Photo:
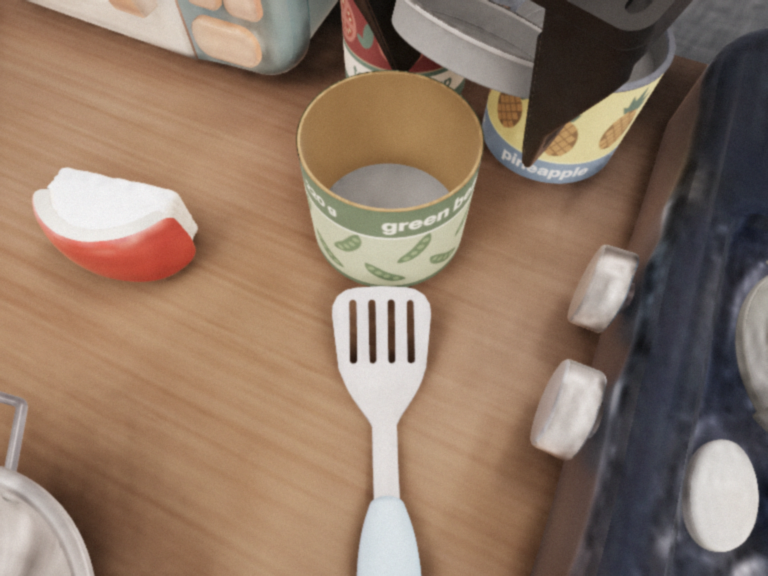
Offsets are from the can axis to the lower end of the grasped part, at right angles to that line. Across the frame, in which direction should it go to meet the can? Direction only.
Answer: left

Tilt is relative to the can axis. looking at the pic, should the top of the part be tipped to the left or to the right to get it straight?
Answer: left

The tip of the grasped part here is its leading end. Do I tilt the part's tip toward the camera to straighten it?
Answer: No.

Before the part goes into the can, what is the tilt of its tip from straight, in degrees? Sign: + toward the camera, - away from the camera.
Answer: +22°

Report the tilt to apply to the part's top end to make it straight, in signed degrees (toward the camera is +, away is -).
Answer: +22°

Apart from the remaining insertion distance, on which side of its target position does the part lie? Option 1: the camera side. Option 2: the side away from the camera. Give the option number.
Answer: 2
